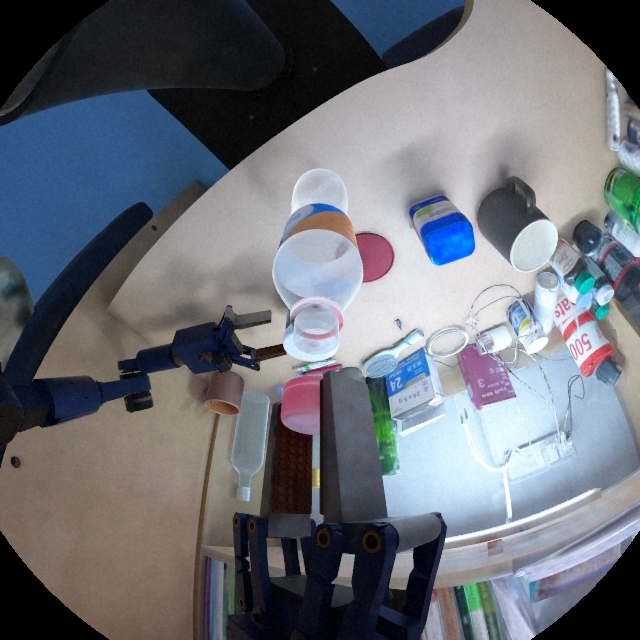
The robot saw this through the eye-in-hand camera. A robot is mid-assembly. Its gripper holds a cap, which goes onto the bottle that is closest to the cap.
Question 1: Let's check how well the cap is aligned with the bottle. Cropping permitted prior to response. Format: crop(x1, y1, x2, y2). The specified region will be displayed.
crop(250, 290, 420, 460)
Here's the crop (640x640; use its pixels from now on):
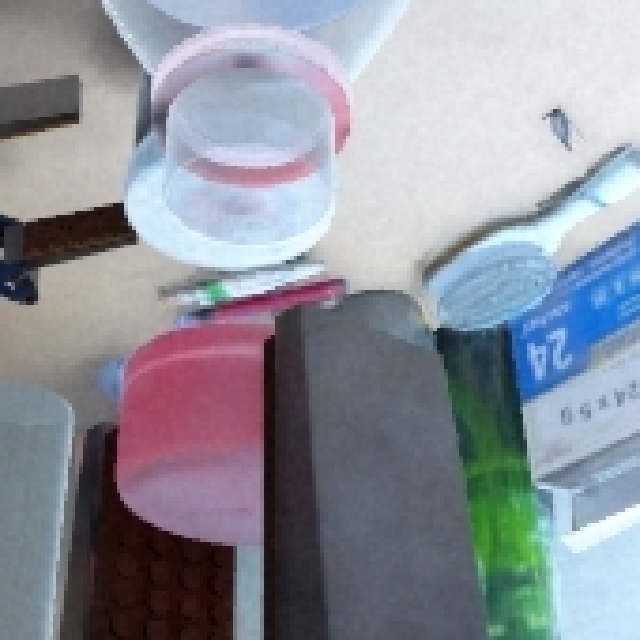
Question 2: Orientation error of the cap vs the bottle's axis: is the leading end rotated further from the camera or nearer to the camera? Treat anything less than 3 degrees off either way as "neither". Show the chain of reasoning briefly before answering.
Leading end at [251, 385]
10 mm back along its center line: [246, 457]
If it were straight, that would be at [250, 458]
The difference has a component of 0.4 px nearer to the camera
At about 3.21 px/mm, that's 0.4 / 3.21 = 0.1 mm
Its rear end leans asin(0.1 / 10) = 1° that way, so its leading end points further from the camera
Final answer: neither
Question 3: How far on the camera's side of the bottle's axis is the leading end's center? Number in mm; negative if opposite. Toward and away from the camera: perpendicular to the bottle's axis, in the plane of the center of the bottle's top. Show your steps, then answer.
Leading end at [251, 385], bottle at [249, 198]
Gap along the axis ≈ 33.2 mm
Pushed straight on, it lands at [254, 180]
Its miss has a component of 18.5 px nearer to the camera
Scale that way ≈ 4.25 px/mm
Offset = 18.5 / 4.25 = 4.4 mm
Final answer: 4.4
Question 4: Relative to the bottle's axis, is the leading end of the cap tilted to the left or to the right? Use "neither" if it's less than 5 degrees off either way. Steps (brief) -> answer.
Leading end at [251, 385]
10 mm back along its center line: [246, 457]
If it were straight, that would be at [250, 458]
The difference has a component of 3.8 px to the left
At about 8.35 px/mm, that's 3.8 / 8.35 = 0.5 mm
Its rear end leans asin(0.5 / 10) = 3° that way, so its leading end points to the right
Final answer: neither
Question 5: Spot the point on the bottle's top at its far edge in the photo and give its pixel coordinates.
[248, 249]
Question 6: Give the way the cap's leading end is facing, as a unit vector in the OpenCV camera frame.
[0.05, -0.72, 0.69]
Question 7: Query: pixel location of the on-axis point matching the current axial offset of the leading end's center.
[244, 400]
